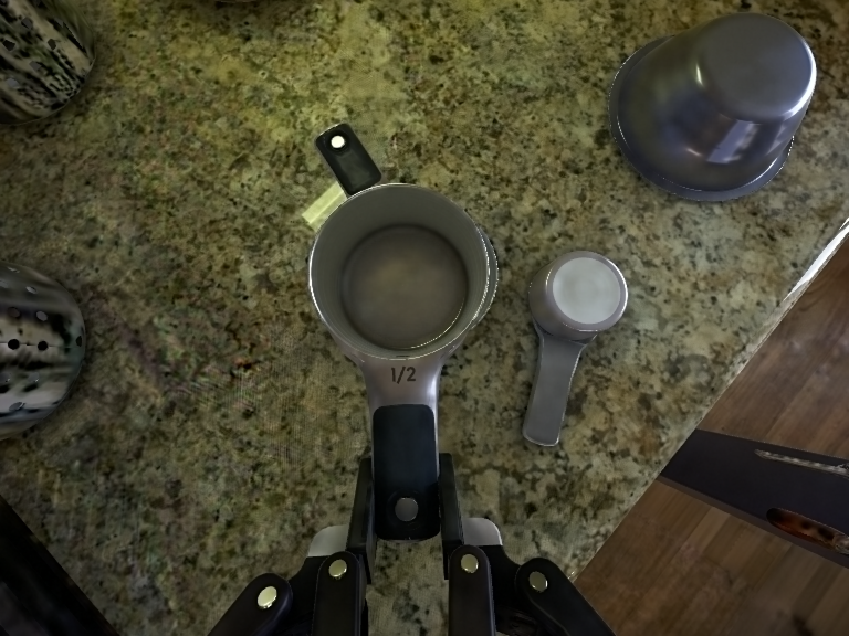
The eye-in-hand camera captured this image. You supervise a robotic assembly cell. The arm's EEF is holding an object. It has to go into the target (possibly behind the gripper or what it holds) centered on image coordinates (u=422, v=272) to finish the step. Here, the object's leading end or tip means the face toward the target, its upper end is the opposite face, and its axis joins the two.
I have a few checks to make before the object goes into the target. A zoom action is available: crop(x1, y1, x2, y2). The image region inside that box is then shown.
crop(230, 120, 560, 450)
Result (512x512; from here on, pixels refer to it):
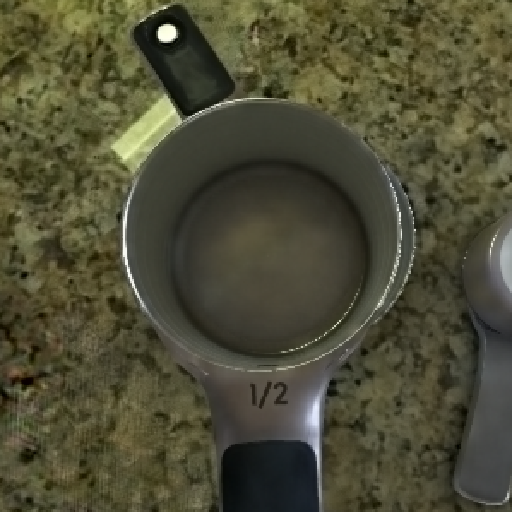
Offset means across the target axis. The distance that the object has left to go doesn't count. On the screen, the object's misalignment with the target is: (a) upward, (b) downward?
(b) downward
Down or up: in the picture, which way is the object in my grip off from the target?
down
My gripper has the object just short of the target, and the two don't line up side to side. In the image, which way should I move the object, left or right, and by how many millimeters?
Right, 9.6 mm
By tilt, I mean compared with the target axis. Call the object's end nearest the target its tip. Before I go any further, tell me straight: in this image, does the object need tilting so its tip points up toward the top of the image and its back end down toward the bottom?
No
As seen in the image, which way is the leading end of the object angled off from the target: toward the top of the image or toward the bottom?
top
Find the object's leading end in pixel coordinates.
x=268, y=257
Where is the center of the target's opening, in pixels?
x=298, y=235
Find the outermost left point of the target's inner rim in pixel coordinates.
x=185, y=235
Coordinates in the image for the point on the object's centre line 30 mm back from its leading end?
x=261, y=236
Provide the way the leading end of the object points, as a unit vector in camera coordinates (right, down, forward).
[0.00, 0.10, 1.00]
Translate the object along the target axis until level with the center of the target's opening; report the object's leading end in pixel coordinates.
x=272, y=273
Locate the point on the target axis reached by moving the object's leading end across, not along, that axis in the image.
x=298, y=213
